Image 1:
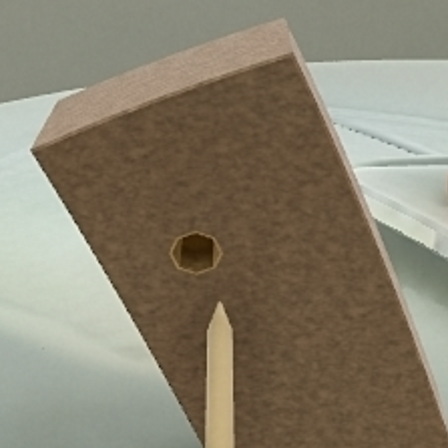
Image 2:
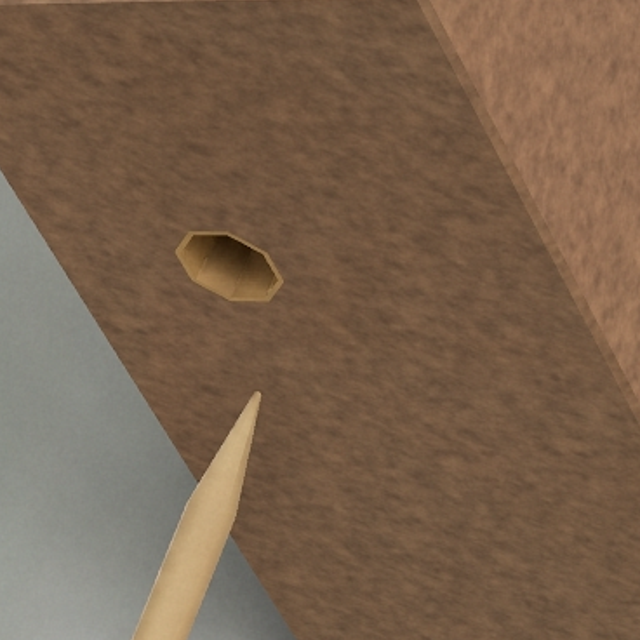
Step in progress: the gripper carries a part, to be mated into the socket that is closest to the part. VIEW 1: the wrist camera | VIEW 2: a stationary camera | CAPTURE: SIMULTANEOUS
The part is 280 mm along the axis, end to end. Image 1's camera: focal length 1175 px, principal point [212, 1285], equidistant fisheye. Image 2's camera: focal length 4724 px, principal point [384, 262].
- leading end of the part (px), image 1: [219, 302]
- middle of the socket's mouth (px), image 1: [195, 253]
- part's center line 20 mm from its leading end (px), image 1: [219, 349]
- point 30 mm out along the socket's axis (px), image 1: [191, 308]
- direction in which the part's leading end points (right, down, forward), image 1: [0.00, -0.97, 0.26]
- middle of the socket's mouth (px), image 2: [229, 266]
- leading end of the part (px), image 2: [257, 393]
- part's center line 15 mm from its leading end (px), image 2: [199, 539]
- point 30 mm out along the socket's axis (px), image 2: [103, 547]
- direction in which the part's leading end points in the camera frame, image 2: [0.31, -0.80, 0.51]
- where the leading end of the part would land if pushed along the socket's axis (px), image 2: [280, 342]
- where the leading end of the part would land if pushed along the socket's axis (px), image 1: [220, 292]

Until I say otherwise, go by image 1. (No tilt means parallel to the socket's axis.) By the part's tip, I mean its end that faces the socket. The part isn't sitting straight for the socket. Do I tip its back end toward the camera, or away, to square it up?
Toward

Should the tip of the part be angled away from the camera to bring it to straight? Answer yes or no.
yes

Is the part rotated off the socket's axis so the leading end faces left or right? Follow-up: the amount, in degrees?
1° left

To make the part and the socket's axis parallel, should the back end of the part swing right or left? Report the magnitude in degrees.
1° left

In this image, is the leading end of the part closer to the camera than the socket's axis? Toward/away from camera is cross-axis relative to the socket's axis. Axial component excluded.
no

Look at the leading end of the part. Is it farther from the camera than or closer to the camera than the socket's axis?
farther

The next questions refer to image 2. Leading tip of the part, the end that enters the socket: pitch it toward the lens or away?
Away
